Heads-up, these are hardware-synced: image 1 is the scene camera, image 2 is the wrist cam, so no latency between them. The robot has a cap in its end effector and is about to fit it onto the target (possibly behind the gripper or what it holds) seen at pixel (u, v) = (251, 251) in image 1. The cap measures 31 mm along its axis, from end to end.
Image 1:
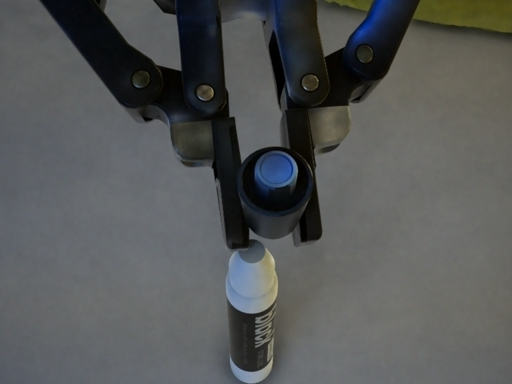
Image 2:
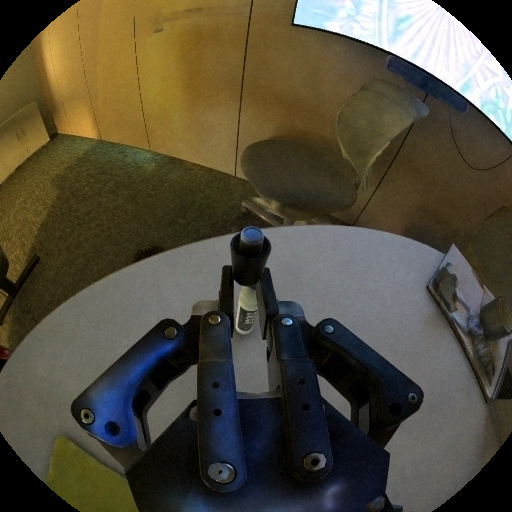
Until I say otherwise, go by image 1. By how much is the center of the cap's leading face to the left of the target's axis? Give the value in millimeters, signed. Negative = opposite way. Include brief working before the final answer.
Lower end at x=272, y=214, target at x=251, y=251
Gap along the axis ≈ 16.5 mm
Pushed straight on, it lands at x=270, y=241
Its miss has a component of 18.4 px to the right
Scale that way ≈ 3.33 px/mm
Offset = 18.4 / 3.33 = 5.5 mm
Answer: -5.5

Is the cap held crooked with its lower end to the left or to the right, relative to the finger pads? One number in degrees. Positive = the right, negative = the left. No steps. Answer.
+1

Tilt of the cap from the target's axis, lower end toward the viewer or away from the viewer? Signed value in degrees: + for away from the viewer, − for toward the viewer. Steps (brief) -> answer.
If it were straight, the cap would be seen about 30° from end-on
It's seen about 21° from end-on
Its top leans 30 - 21 = 9° toward the viewer, so its lower end points away from the viewer
Answer: +9

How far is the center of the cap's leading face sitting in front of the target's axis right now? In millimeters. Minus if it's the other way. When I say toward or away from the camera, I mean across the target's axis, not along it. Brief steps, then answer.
Image 1: lower end at x=272, y=214, target at x=251, y=251
Image 2: lower end at x=246, y=275, target at x=254, y=283
Let g be the gap along the axis, d the offset away from image 1's camera, and s the offset to the right in image 1
s ≈ 5.5 mm
In image 1 it looks 10.3 mm out along the axis: 0.45 g + 0.89 d - 0.03 s = 10.3
In image 2 it looks 3.6 mm out along the axis: 0.44 g - 0.9 d - 0.08 s = 3.6
Solving: g = 16.3 mm, d = 3.5 mm
Answer: -3.5

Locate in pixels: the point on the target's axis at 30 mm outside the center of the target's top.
x=252, y=199

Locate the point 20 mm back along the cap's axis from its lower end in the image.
x=274, y=186

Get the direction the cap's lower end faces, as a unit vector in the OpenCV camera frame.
[-0.01, 0.38, 0.92]

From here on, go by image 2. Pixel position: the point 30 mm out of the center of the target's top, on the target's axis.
x=260, y=258

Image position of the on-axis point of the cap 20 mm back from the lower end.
x=250, y=249

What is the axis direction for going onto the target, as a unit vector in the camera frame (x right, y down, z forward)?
[-0.11, 0.54, 0.84]

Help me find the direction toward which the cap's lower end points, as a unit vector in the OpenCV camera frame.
[-0.12, 0.66, 0.74]

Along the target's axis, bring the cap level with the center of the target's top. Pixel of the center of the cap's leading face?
x=244, y=287

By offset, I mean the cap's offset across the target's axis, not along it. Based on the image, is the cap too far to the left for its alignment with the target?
Yes

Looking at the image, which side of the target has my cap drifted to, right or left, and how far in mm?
Left, 5.4 mm
